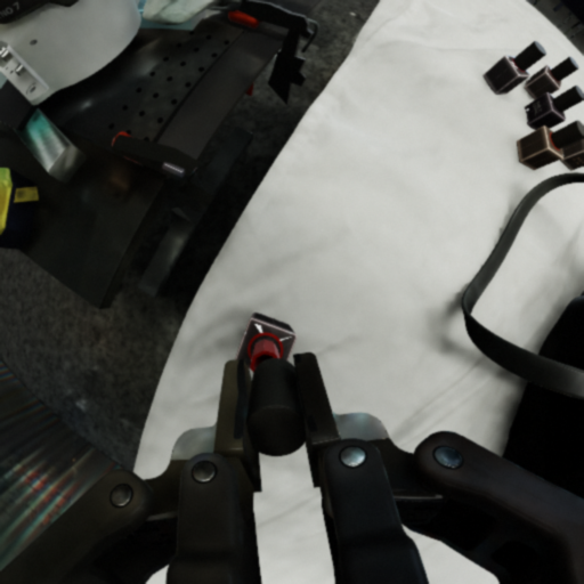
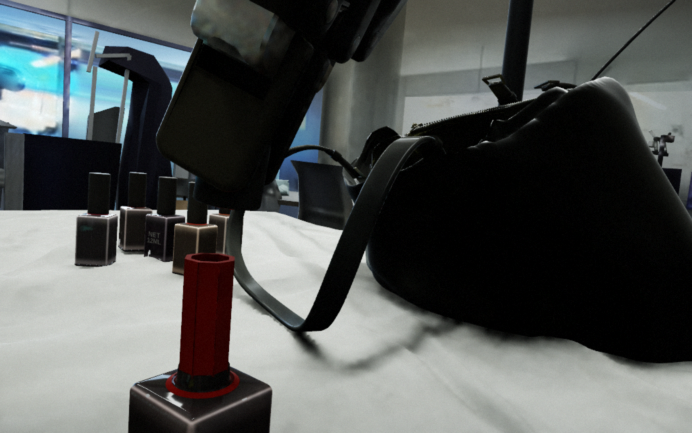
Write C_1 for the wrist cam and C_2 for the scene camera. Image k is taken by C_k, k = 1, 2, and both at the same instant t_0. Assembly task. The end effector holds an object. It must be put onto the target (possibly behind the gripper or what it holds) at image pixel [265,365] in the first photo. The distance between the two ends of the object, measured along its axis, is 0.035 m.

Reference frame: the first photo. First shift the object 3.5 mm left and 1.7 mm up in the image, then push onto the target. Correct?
Not yet. Tilt the object's back end 3° right and 7° up in the image, pivoting on its leading end. Then make that move, and slide it straight on.
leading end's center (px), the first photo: (275, 379)
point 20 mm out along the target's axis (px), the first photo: (266, 379)
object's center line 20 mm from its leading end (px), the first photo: (276, 405)
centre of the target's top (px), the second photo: (210, 257)
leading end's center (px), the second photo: (227, 202)
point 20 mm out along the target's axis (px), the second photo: (215, 177)
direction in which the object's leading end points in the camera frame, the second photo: [-0.20, 0.96, 0.17]
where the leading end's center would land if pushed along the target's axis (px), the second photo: (223, 256)
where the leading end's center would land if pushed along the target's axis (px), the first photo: (274, 369)
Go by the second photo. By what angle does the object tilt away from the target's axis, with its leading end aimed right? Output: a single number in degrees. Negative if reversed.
-5
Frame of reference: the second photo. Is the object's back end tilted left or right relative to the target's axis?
right
